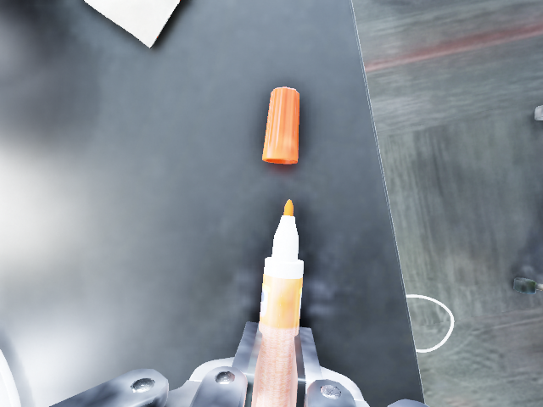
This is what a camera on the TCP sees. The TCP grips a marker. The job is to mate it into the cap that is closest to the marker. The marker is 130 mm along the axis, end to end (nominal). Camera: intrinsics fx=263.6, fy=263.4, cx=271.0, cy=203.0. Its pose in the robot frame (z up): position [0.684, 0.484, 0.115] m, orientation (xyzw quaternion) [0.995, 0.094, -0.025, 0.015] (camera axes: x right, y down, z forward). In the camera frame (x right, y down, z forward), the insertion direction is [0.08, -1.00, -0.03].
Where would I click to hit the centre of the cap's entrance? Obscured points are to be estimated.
(279,161)
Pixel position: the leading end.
(289,199)
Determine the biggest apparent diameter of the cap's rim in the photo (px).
28 px
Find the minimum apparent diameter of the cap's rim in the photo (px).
4 px
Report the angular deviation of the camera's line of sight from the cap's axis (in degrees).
82 degrees
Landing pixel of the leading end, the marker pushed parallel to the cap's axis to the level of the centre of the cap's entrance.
(292,163)
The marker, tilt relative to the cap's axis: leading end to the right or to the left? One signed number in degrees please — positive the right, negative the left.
0
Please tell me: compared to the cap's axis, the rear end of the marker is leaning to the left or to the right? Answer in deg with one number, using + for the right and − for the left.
0
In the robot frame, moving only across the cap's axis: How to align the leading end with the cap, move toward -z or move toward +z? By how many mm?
Can't tell exactly from this view: probably between 1 mm -z and 12 mm +z. A closer look or another angle would help.
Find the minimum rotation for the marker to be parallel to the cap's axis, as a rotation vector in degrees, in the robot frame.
[6, 1, 0]
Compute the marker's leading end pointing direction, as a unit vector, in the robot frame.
[-0.10, 0.99, -0.10]
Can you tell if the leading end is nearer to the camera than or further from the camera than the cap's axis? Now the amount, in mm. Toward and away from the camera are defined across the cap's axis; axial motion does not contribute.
Unclear from this view: probably between 1 mm nearer and 12 mm further. A closer look or another angle would help.
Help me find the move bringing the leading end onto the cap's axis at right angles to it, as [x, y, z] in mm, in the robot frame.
[-5.2, -0.6, 4.0]
